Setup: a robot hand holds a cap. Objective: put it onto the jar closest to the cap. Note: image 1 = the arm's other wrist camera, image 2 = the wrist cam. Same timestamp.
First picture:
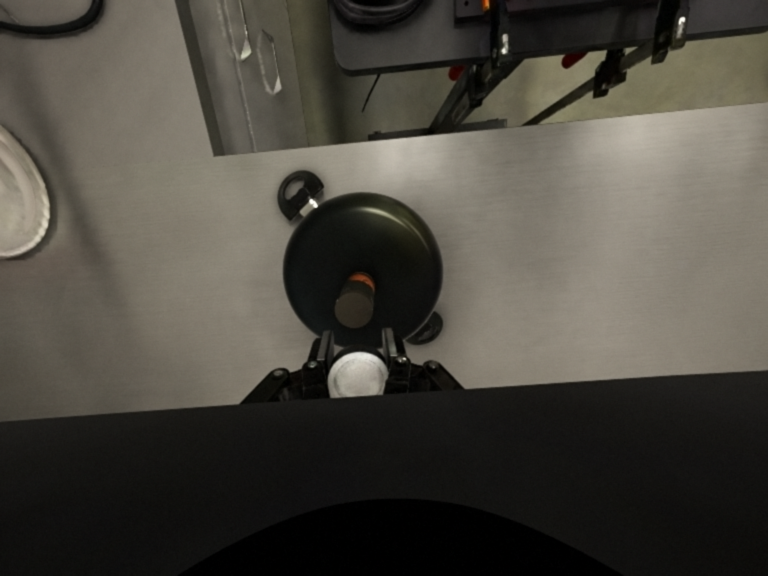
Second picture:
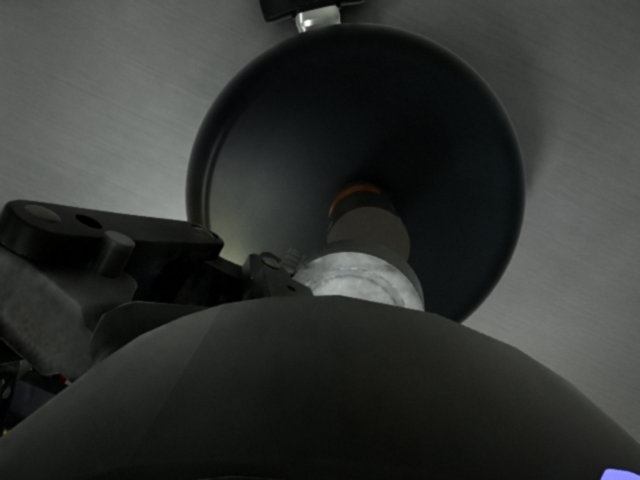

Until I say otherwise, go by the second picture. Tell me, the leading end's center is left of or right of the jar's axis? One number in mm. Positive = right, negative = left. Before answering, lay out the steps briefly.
Leading end at (354, 304), jar at (368, 247)
Gap along the axis ≈ 100.6 mm
Pushed straight on, it lands at (349, 227)
Its miss has a component of 18.6 px left
Scale that way ≈ 2.08 px/mm
Offset = 18.6 / 2.08 = 8.9 mm
So: -8.9
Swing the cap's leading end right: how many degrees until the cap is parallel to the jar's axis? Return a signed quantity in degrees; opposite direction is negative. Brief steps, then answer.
Leading end at (354, 304)
10 mm back along its center line: (350, 319)
If it were straight, that would be at (354, 318)
The difference has a component of 4.0 px left
At about 3.62 px/mm, that's 4.0 / 3.62 = 1.1 mm
Its tail end leans asin(1.1 / 10) = 6° that way, so its leading end points right
So: -6
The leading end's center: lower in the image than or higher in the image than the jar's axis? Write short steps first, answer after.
Leading end at (354, 304), jar at (368, 247)
Gap along the axis ≈ 100.6 mm
Pushed straight on, it lands at (349, 227)
Its miss has a component of 20.4 px up in the image
Scale that way ≈ 2.01 px/mm
Offset = 20.4 / 2.01 = 10.1 mm
So: Higher
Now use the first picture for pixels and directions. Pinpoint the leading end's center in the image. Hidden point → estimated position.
(358, 371)
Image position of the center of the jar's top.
(353, 310)
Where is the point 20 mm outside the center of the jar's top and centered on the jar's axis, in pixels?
(351, 318)
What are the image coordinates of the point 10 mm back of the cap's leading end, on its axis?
(358, 379)
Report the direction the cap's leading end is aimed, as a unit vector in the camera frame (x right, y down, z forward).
[-0.09, -0.21, 0.97]
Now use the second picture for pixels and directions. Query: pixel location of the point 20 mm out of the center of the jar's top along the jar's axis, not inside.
(370, 259)
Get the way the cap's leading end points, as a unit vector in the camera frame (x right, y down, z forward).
[0.15, -0.28, 0.95]
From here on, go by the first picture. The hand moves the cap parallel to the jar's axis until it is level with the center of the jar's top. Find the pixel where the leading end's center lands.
(365, 314)
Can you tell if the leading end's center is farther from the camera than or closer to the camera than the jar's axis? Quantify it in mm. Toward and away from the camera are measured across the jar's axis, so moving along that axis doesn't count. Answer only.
Farther, 1.8 mm
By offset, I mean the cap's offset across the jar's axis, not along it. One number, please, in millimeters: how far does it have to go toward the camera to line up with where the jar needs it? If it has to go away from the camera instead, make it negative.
+1.8 mm
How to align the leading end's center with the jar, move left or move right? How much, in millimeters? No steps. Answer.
Left, 13.4 mm
